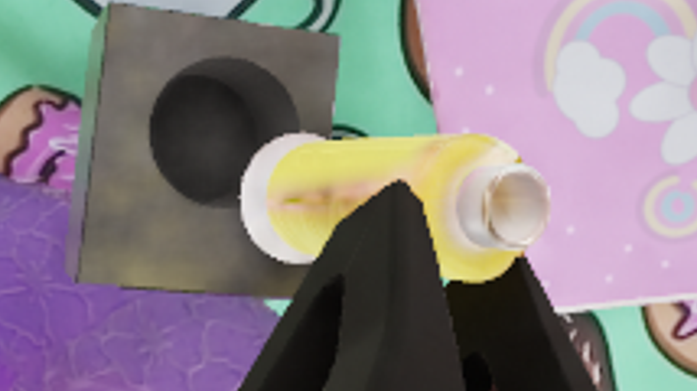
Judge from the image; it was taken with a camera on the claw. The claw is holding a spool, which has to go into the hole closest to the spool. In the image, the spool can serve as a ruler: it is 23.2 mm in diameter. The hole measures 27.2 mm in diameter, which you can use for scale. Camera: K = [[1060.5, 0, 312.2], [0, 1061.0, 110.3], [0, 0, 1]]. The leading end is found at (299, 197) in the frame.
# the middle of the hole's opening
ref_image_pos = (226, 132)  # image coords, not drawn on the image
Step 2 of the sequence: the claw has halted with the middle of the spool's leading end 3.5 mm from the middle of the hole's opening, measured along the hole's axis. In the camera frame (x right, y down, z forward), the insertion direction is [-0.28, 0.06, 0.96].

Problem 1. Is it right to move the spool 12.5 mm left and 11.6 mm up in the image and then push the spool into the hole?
Not yet. Swing the spool's back end 10° left, pivoting on its leading end. Then make that move, and push it straight in.
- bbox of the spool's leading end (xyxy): [239, 133, 356, 262]
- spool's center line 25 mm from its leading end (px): (368, 201)
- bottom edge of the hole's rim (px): (225, 209)
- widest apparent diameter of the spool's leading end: 129 px
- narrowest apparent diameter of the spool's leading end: 118 px
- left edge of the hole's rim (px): (148, 131)
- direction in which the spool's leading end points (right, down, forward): [-0.44, 0.05, 0.90]
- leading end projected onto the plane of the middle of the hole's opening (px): (294, 197)
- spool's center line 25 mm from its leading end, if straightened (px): (342, 200)
